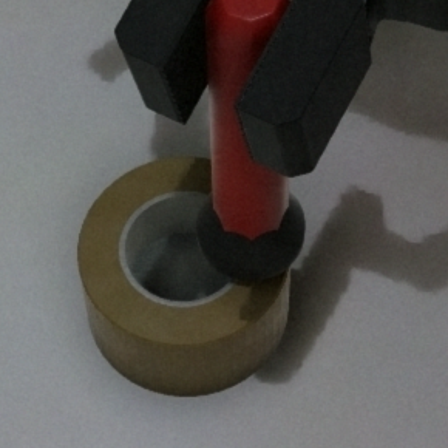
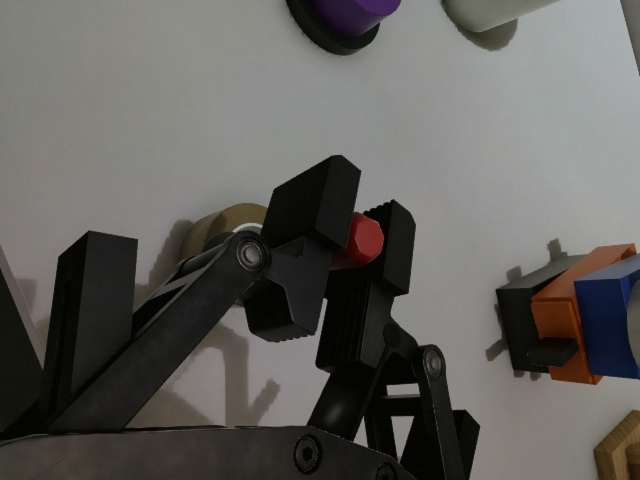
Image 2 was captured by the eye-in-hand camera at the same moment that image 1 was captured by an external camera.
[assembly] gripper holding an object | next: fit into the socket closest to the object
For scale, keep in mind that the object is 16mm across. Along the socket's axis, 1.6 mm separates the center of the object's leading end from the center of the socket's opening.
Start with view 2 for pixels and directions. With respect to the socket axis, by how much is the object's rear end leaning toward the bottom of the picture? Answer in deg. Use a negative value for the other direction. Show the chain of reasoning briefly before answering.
Leading end at x=226, y=260
50 mm back along its center line: x=336, y=242
If it were straight, that would be at x=335, y=239
The difference has a component of 3.4 px toward the bottom of the picture
At about 4.92 px/mm, that's 3.4 / 4.92 = 0.7 mm
Its rear end leans asin(0.7 / 50) = 1° that way, so its leading end points toward the top of the picture
=> +1
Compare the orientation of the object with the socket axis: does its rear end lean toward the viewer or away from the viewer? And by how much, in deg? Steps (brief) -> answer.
Leading end at x=226, y=260
50 mm back along its center line: x=336, y=242
If it were straight, that would be at x=335, y=239
The difference has a component of 0.1 px away from the viewer
At about 3.8 px/mm, that's 0.1 / 3.8 = 0.0 mm
Its rear end leans asin(0.0 / 50) = 0° that way
=> 0°
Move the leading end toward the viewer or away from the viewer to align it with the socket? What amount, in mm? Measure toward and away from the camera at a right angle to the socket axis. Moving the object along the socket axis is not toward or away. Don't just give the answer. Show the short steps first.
View 2: leading end at x=226, y=260, socket at x=253, y=254
View 1: leading end at x=250, y=233, socket at x=183, y=248
Let g be the gap along the axis, d the offset away from view 2's camera, and s the offset downward in view 2
s ≈ 0.2 mm
In view 2 it looks -8.0 mm out along the axis: 0.49 g + 0.87 d = -8.0
In view 1 it looks 10.1 mm across the axis (right is positive): -1.0 d - 0.06 s = 10.1
Solving: g = 1.6 mm, d = -10.1 mm
=> 10.1 mm away
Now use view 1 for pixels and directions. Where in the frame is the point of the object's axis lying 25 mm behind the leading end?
x=250, y=146
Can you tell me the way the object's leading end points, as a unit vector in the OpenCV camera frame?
[0.07, 0.41, 0.91]
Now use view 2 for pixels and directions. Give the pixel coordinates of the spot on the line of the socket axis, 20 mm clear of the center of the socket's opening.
x=290, y=247
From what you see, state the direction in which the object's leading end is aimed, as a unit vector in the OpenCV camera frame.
[-0.60, 0.11, 0.79]
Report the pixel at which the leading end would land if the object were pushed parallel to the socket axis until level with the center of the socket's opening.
x=223, y=260
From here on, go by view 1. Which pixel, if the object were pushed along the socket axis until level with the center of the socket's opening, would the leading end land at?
x=250, y=238
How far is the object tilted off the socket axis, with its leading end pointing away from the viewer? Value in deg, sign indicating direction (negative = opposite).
-1
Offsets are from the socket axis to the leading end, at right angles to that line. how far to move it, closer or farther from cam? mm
closer, 1.2 mm
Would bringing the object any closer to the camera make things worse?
No
